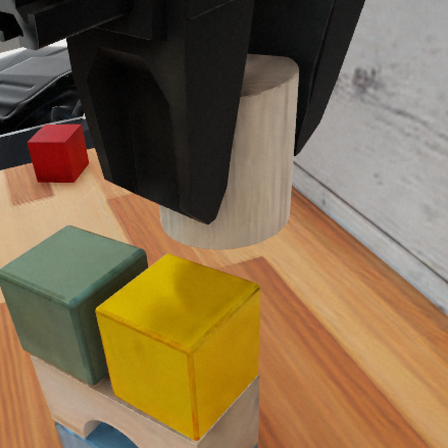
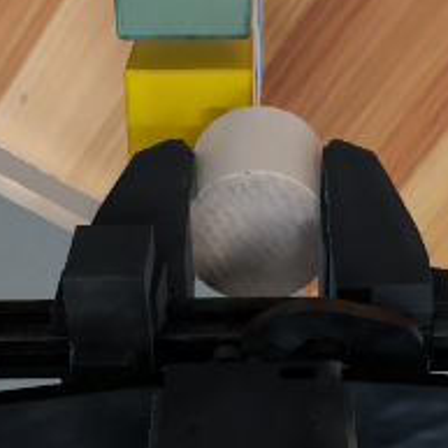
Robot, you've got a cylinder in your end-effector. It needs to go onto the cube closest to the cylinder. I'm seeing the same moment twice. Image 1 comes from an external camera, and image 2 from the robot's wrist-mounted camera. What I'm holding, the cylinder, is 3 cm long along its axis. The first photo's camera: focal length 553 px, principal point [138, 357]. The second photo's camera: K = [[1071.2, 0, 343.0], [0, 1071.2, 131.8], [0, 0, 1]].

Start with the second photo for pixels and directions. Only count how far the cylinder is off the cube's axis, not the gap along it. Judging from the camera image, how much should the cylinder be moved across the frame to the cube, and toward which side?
15.9 mm toward the left
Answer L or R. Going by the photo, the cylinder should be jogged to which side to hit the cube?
L
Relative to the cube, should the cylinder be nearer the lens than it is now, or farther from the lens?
Nearer
